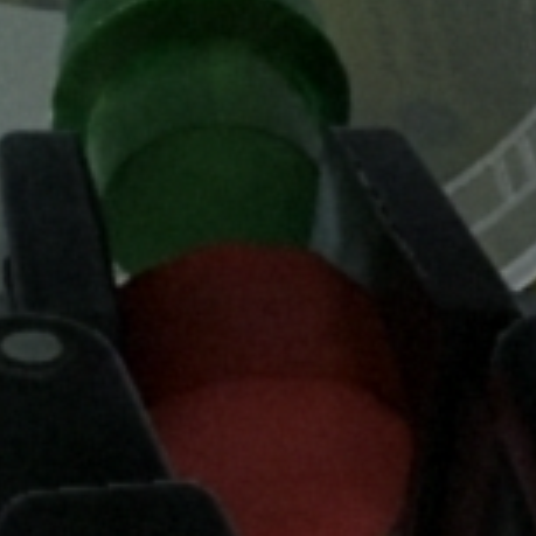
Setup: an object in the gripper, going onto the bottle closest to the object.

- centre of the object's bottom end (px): (228, 355)
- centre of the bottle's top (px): (213, 218)
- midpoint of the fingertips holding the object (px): (189, 226)
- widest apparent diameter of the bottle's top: 233 px
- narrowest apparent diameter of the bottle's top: 178 px
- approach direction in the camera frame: [0.05, -0.60, 0.80]
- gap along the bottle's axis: 21.0 mm
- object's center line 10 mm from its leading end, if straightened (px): (239, 447)
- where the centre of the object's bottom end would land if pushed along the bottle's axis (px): (209, 191)
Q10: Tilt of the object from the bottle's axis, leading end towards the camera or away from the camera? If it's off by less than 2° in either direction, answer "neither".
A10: neither
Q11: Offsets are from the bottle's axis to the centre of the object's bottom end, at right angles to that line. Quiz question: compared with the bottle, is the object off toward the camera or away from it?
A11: Toward it
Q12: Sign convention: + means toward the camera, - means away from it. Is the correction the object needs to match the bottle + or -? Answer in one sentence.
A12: The correction is -.
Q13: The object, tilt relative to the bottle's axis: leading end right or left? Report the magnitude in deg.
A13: 5° left
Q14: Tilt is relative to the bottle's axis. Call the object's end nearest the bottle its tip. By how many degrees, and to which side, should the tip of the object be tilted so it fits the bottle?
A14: 5° to the right
